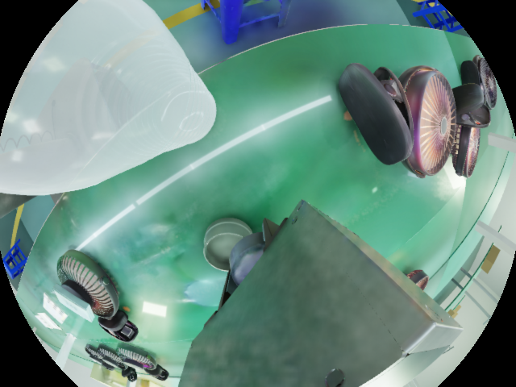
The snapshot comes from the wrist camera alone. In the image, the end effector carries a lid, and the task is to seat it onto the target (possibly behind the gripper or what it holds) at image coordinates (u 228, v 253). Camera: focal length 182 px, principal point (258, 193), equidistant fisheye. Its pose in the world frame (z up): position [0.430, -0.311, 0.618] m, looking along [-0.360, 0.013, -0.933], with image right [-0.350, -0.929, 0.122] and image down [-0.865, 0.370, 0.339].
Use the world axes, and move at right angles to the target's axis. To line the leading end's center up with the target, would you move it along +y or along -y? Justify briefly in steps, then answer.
Move right ≈ -32.8 mm, along [-0.33, -0.94, 0.00]
Move to the far side ≈ 8.7 mm, along [-0.94, 0.33, 0.00]
y: -32.8 × -0.94 + 8.7 × 0.33 = 33.7 mm
Final answer: +y

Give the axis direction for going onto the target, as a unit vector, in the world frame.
[0.00, 0.00, -1.00]

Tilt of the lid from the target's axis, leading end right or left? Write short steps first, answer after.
Leading end at (259, 257)
10 mm back along its center line: (262, 263)
If it were straight, that would be at (261, 264)
The difference has a component of 1.2 px right
At about 1.03 px/mm, that's 1.2 / 1.03 = 1.2 mm
Its tail end leans asin(1.2 / 10) = 7° that way, so its leading end points left
Final answer: Left

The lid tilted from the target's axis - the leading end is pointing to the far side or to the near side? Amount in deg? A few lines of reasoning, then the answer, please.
Leading end at (259, 257)
10 mm back along its center line: (262, 263)
If it were straight, that would be at (261, 264)
The difference has a component of 0.2 px to the near side
At about 0.74 px/mm, that's 0.2 / 0.74 = 0.3 mm
Its tail end leans asin(0.3 / 10) = 2° that way, so its leading end points to the far side
Final answer: Far side, 2 degrees

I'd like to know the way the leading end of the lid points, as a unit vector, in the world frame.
[0.02, 0.11, -0.99]

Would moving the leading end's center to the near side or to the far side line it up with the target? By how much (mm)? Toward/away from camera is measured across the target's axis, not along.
Far side, 8.7 mm

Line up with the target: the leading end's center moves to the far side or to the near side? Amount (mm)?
Far side, 8.7 mm

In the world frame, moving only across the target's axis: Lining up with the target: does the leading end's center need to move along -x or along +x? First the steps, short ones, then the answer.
Move right ≈ -32.8 mm, along [-0.33, -0.94, 0.00]
Move to the far side ≈ 8.7 mm, along [-0.94, 0.33, 0.00]
x: -32.8 × -0.33 + 8.7 × -0.94 = 2.6 mm
Final answer: +x
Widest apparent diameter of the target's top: 51 px
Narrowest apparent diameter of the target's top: 39 px
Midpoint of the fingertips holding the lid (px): (257, 253)
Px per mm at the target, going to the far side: 0.7
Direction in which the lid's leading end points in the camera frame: [-0.23, -0.31, 0.92]
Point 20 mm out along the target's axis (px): (228, 265)
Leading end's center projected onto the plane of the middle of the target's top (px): (257, 245)
